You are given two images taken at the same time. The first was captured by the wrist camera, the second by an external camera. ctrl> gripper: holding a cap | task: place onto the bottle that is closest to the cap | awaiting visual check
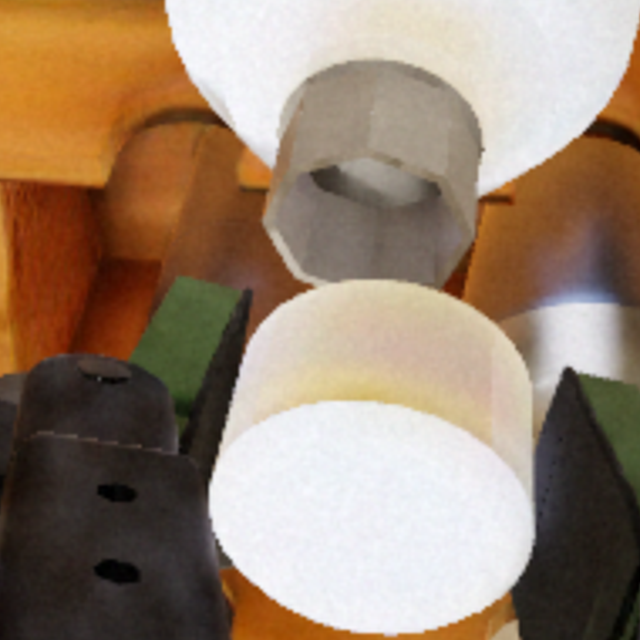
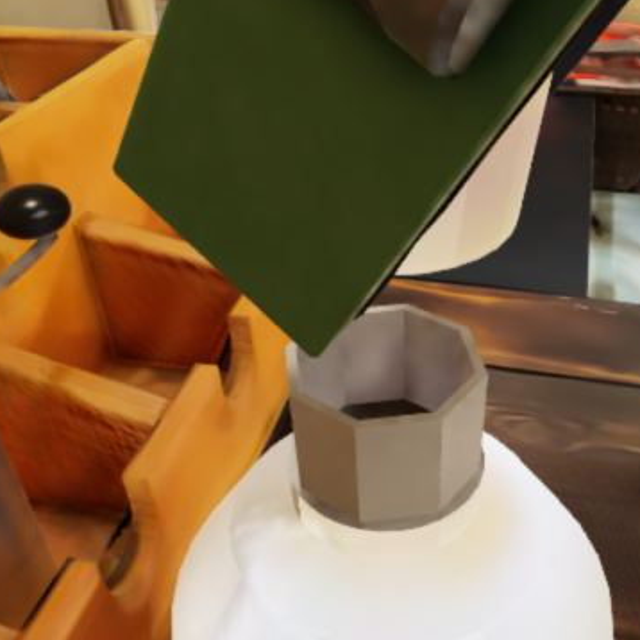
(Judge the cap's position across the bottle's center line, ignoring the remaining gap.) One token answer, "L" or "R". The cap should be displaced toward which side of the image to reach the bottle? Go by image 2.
R

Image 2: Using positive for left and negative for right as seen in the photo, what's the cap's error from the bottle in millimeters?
+1.7 mm

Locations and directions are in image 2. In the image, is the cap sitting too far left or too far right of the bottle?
Left

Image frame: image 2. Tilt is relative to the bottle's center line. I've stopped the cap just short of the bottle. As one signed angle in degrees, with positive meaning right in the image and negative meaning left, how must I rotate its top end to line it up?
-6.6°

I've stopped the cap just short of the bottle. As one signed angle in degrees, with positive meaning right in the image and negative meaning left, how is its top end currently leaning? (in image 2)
6.6°

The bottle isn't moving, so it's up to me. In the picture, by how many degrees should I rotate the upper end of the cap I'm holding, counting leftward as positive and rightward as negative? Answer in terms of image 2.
6.6°

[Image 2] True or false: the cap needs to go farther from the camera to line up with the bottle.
True

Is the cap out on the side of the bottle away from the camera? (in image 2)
No

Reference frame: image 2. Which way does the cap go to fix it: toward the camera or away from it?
Away from the camera, 4.1 mm.

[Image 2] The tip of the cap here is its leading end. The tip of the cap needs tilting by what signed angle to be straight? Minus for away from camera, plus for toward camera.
+1.6°

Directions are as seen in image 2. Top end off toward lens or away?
toward
